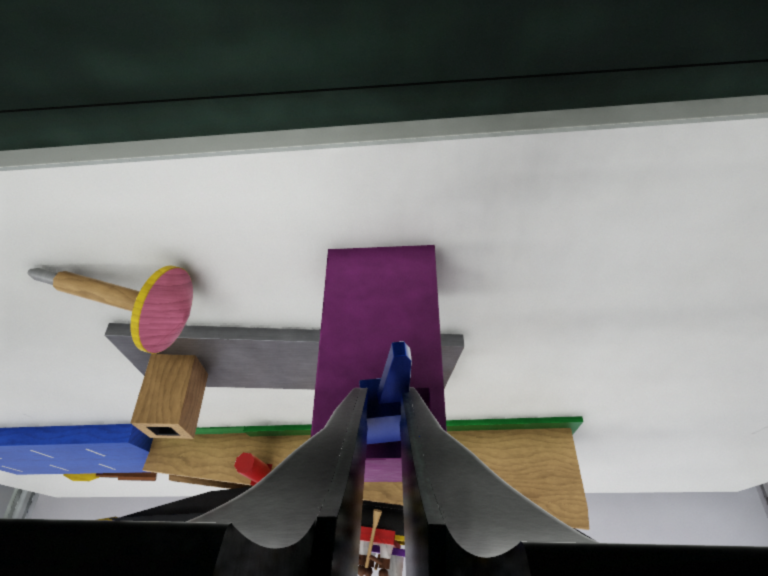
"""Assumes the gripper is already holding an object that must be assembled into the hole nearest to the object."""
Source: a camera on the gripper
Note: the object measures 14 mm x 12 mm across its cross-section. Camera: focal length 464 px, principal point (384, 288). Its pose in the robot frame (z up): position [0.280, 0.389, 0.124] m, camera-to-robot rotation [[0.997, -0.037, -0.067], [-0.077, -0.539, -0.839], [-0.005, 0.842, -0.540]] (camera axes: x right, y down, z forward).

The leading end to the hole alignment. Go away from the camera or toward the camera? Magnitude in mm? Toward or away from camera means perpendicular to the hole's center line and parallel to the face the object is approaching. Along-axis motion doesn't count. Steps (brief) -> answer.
Leading end at (385, 424), hole at (407, 407)
Gap along the axis ≈ 0.7 mm
Pushed straight in, it lands at (385, 425)
Its miss has a component of 13.5 px toward the camera
Scale that way ≈ 2.86 px/mm
Offset = 13.5 / 2.86 = 4.7 mm
So: 4.7 mm away
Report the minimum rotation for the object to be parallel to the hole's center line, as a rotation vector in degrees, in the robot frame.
[1, 0, 3]
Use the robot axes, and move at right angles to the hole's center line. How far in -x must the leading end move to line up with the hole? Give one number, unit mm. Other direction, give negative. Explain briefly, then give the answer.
Move right ≈ 8.4 mm, along [0.99, 0.00, -0.16]
Move away from the camera ≈ 4.7 mm, along [-0.16, 0.00, -0.99]
x: 8.4 × 0.99 + 4.7 × -0.16 = 7.6 mm
So: -7.6
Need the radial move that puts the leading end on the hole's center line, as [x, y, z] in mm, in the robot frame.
[7.5, 0.0, -6.0]
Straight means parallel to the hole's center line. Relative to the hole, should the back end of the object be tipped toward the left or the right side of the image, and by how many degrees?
Toward the left side, 4 degrees
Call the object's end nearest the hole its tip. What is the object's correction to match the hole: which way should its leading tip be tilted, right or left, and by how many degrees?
Right, 4 degrees
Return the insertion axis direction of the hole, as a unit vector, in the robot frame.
[0.00, -1.00, 0.00]
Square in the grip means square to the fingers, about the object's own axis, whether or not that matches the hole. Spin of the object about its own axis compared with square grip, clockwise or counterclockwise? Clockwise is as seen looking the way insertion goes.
counterclockwise
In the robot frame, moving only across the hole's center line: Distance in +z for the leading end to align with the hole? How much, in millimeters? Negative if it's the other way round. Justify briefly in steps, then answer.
Move right ≈ 8.4 mm, along [0.99, 0.00, -0.16]
Move away from the camera ≈ 4.7 mm, along [-0.16, 0.00, -0.99]
z: 8.4 × -0.16 + 4.7 × -0.99 = -6.0 mm
So: -6.0
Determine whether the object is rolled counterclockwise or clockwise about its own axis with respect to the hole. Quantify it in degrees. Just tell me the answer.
6 deg counterclockwise
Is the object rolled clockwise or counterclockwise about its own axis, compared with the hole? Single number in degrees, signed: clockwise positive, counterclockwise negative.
-6
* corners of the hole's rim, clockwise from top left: (383, 388), (429, 387), (431, 428), (383, 428)
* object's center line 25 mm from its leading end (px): (384, 399)
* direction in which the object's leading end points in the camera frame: [0.02, 0.55, 0.83]
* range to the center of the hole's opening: 16.8 cm
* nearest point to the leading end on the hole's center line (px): (407, 407)
